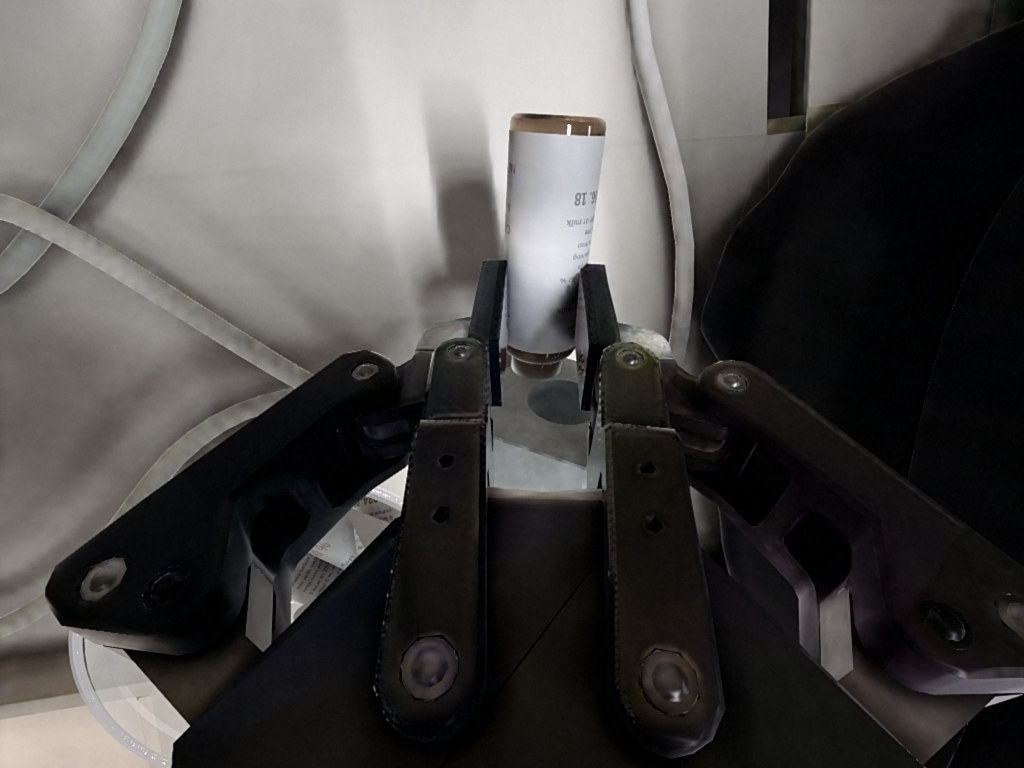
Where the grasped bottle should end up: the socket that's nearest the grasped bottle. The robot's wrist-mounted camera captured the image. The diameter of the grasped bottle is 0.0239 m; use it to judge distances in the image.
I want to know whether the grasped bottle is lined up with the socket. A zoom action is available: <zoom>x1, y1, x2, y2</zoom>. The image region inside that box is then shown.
<zoom>310, 30, 760, 480</zoom>
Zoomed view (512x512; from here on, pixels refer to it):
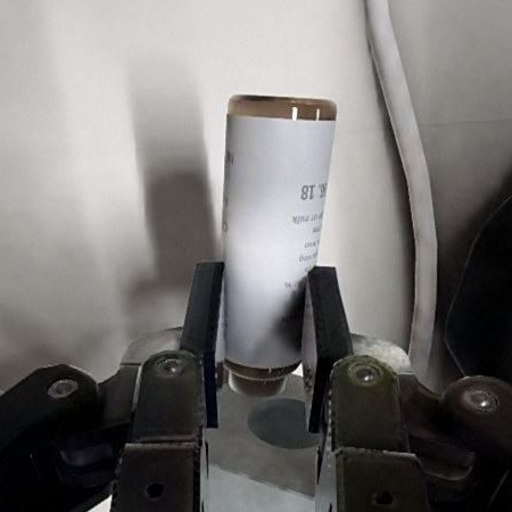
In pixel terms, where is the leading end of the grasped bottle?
(257, 383)
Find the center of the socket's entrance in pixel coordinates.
(288, 422)
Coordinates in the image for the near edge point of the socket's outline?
(286, 448)
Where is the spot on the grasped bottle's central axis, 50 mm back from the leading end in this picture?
(274, 195)
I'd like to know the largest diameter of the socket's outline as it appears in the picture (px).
85 px
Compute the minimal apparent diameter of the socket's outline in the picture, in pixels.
50 px
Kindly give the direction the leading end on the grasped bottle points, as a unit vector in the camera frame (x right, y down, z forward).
[-0.05, 0.86, 0.51]
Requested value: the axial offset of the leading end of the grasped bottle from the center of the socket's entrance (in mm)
11.8 mm
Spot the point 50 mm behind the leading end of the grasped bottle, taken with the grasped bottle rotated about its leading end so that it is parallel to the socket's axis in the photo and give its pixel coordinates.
(276, 199)
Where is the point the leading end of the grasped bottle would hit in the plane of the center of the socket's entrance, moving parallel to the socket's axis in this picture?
(253, 416)
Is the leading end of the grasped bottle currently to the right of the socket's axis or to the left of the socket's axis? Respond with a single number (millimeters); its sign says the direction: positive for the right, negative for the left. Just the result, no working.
-10.3
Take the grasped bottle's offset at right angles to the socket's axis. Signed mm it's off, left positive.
10.3 mm
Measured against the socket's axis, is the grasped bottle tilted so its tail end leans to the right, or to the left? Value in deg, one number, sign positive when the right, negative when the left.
-1
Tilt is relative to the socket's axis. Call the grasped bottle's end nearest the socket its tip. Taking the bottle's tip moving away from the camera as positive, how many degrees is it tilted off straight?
-4°
